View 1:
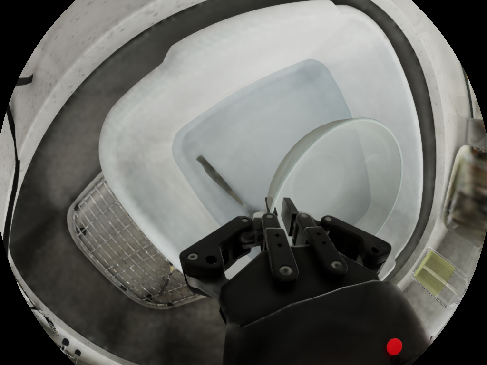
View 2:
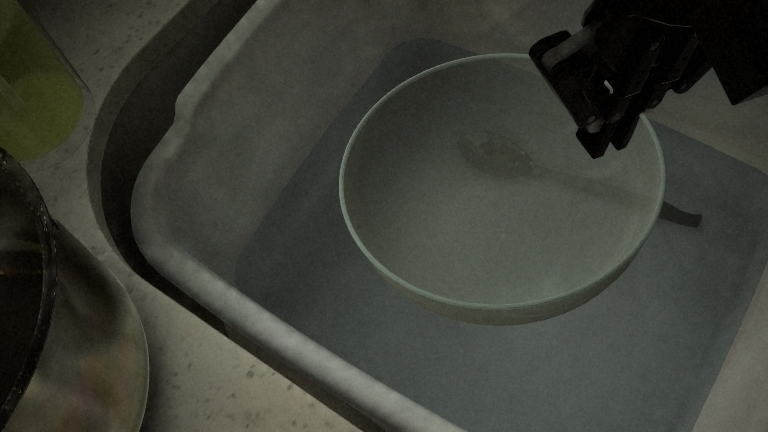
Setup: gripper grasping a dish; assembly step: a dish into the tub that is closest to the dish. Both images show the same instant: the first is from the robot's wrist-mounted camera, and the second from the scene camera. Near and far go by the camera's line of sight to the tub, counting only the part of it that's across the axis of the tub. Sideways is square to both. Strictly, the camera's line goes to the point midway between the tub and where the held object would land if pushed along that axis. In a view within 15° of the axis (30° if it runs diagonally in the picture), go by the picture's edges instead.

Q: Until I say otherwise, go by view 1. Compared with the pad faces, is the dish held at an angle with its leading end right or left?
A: Left

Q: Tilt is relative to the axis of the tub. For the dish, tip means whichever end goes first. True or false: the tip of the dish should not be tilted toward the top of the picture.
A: True

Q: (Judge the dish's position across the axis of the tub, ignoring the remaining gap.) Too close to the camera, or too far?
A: Too far.

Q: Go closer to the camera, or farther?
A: Closer.
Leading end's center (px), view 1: (320, 184)
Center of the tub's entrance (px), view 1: (306, 186)
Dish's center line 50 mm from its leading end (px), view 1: (343, 203)
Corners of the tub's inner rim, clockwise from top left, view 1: (154, 145), (323, 49), (378, 207), (275, 286)
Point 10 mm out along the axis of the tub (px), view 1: (309, 188)
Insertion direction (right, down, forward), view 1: [-0.16, -0.29, 0.94]
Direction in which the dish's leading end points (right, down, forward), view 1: [-0.14, -0.41, 0.90]
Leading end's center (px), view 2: (500, 231)
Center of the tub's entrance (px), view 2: (501, 231)
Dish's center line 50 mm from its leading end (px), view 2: (497, 183)
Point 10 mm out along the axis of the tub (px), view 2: (501, 224)
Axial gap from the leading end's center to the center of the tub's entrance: 25.1 mm
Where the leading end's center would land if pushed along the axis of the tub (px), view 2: (499, 248)
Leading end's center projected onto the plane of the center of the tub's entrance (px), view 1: (311, 178)
